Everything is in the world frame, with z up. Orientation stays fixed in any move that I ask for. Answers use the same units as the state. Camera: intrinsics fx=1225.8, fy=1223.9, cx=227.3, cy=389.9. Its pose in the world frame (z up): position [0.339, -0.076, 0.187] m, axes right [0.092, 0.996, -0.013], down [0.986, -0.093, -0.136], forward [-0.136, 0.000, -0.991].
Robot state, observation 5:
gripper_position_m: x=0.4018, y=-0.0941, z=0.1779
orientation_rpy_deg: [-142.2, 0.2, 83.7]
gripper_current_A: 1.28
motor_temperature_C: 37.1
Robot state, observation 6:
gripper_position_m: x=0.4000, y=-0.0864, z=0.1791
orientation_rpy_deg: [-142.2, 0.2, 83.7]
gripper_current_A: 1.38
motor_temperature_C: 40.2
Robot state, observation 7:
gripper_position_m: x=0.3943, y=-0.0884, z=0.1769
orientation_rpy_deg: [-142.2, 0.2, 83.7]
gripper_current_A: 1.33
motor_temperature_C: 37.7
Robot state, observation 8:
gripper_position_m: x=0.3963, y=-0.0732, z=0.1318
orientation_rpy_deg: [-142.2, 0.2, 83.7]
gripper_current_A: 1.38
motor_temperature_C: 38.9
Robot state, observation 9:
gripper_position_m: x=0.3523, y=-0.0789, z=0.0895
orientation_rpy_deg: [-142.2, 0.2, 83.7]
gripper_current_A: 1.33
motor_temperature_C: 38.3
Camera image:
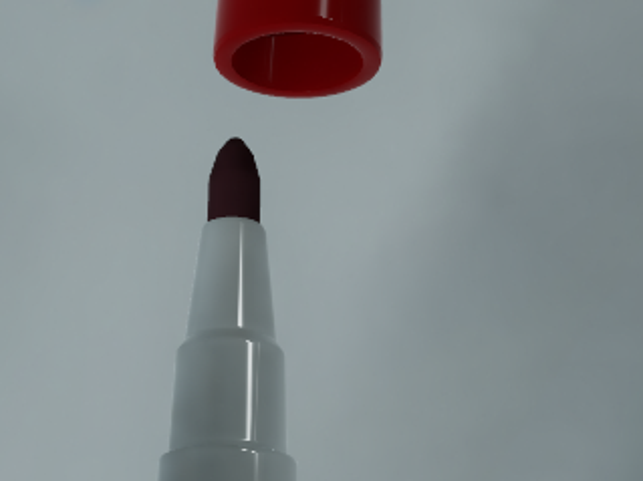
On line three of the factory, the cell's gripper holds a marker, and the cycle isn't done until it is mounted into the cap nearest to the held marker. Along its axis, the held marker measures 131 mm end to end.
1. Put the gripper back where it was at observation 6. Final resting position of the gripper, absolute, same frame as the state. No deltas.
x=0.4000, y=-0.0864, z=0.1791
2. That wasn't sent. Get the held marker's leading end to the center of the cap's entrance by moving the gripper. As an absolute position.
x=0.3491, y=-0.0735, z=0.0973
